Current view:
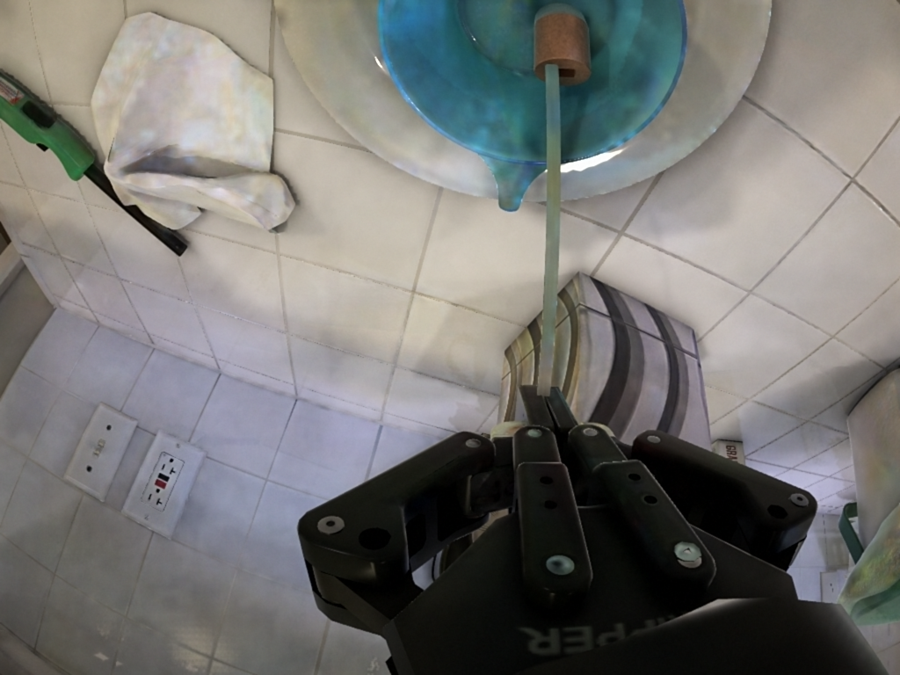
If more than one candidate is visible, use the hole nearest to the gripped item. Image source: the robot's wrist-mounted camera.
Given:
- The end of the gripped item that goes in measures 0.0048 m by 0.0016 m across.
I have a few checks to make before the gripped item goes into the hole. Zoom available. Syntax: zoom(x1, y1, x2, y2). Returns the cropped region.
zoom(510, 10, 630, 130)
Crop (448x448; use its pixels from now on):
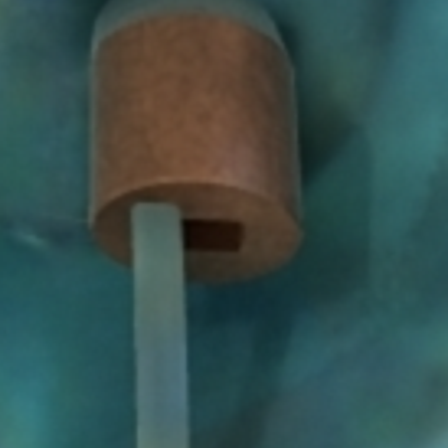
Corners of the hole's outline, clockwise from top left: (147, 217), (244, 221), (243, 252), (149, 248)

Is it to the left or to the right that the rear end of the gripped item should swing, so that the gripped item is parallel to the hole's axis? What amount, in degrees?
1 deg left

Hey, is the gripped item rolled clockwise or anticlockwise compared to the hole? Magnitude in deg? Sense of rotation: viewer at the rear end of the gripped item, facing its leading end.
Unclear from this view: probably between 16 deg clockwise and 15 deg anticlockwise. I'd look again from closer, or from another side.
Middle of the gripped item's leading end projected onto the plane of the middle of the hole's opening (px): (156, 200)

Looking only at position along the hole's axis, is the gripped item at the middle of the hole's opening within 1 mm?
Yes
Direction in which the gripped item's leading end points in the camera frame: [0.02, -0.98, -0.20]
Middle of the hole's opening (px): (196, 235)
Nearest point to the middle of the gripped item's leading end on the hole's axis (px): (196, 240)

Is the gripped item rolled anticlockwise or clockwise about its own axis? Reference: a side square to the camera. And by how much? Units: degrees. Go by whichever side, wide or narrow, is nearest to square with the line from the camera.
Can't tell exactly from this view: probably between 10 deg clockwise and 21 deg anticlockwise. A closer look or another angle would help.

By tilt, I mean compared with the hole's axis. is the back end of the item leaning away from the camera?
yes

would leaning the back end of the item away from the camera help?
no
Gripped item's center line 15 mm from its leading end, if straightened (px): (156, 336)

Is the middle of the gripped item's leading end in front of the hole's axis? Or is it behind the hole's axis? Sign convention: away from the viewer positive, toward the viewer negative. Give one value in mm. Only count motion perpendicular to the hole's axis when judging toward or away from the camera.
-6.6

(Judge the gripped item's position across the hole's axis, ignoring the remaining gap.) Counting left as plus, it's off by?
3.9 mm

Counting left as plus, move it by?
-3.9 mm
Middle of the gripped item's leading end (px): (156, 205)
